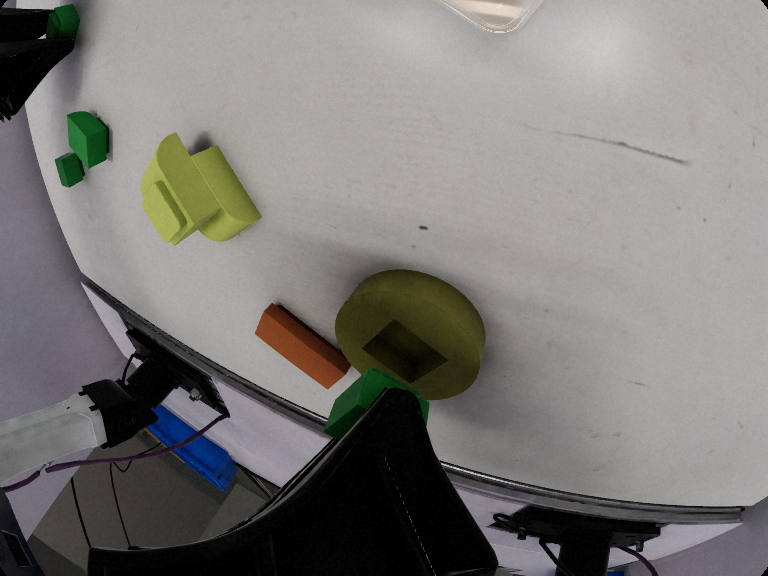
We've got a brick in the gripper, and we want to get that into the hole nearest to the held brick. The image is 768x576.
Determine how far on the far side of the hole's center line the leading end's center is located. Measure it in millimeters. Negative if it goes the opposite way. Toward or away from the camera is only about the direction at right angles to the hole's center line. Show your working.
Leading end at (382, 393), hole at (402, 354)
Gap along the axis ≈ 22.1 mm
Pushed straight in, it lands at (399, 359)
Its miss has a component of 5.9 px away from the camera
Scale that way ≈ 1.23 px/mm
Offset = 5.9 / 1.23 = 4.8 mm
So: 4.8

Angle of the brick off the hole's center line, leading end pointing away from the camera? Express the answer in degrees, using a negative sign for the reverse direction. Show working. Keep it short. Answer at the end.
If it were straight, the brick would be seen about 59° from end-on
It's seen about 53° from end-on
Its rear end leans 59 - 53 = 6° towards the camera, so its leading end points away from the camera
So: 6

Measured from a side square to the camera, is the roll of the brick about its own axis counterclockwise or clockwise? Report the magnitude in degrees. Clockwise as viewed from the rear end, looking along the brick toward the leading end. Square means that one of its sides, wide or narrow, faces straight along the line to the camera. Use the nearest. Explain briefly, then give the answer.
Across its leading end, its midline runs from (358, 379) to (405, 406)
Square to the camera, that would run from (355, 386) to (410, 400)
So it's rolled about 24° clockwise
So: Clockwise, 24°

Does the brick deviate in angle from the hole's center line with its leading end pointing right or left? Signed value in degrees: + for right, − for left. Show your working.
Leading end at (382, 393)
10 mm back along its center line: (378, 410)
If it were straight, that would be at (374, 410)
The difference has a component of 3.6 px right
At about 2.26 px/mm, that's 3.6 / 2.26 = 1.6 mm
Its rear end leans asin(1.6 / 10) = 9° that way, so its leading end points left
So: -9

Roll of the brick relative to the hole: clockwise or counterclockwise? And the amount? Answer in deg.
0°

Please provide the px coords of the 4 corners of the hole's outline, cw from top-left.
(361, 348), (394, 318), (448, 360), (410, 383)

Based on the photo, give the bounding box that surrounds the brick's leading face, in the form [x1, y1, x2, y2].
[345, 365, 423, 416]

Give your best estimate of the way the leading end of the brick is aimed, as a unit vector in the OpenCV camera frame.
[0.19, -0.54, 0.82]
